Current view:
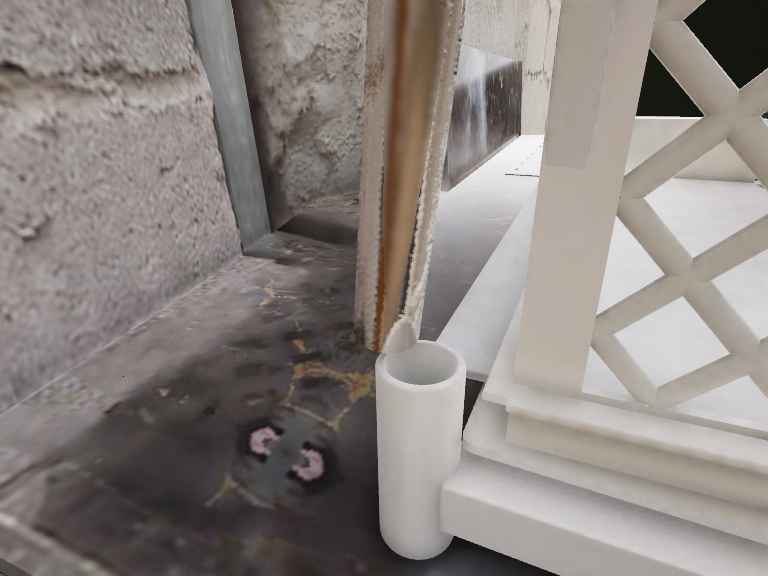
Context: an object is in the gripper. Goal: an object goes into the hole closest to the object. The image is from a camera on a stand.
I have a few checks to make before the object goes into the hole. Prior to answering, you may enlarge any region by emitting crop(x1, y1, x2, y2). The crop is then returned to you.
crop(200, 160, 550, 510)
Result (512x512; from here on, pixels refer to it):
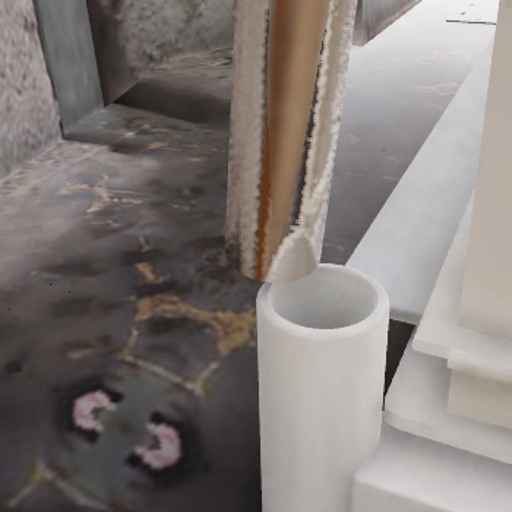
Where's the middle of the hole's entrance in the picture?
(322, 295)
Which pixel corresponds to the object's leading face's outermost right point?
(320, 255)
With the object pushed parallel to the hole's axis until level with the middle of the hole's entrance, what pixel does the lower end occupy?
(273, 268)
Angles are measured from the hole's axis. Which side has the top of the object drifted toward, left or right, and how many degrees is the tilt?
Right, 5°
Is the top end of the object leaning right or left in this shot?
Right.
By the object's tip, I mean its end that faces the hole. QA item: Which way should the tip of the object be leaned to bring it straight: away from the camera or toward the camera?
The tip should be leaned 8° toward the camera.
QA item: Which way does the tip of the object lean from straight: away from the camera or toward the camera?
The tip leans 8° away from the camera.
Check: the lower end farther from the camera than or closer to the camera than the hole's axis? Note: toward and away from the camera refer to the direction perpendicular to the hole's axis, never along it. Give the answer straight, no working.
farther
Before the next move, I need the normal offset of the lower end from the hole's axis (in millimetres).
11
